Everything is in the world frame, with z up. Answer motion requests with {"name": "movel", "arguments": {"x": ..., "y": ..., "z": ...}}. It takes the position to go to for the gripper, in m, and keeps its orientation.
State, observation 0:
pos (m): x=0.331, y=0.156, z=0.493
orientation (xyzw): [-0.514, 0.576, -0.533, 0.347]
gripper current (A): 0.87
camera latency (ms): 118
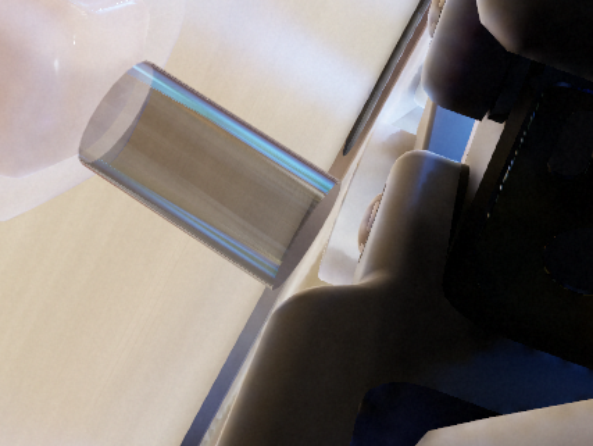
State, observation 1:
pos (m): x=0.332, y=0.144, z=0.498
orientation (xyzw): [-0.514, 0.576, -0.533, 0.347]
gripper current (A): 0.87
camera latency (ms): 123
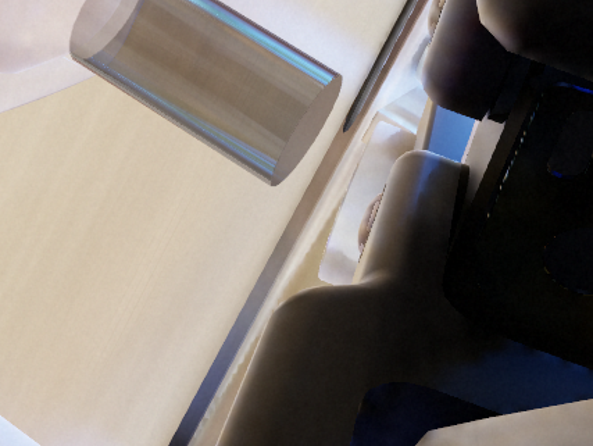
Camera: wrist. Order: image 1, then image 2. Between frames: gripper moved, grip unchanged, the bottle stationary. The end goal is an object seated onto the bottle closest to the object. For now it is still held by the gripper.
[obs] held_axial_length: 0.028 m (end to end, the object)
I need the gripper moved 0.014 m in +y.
{"name": "movel", "arguments": {"x": 0.332, "y": 0.158, "z": 0.498}}
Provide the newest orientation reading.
[-0.514, 0.576, -0.533, 0.347]
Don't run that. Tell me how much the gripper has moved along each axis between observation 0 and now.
x=0.001, y=-0.012, z=0.005
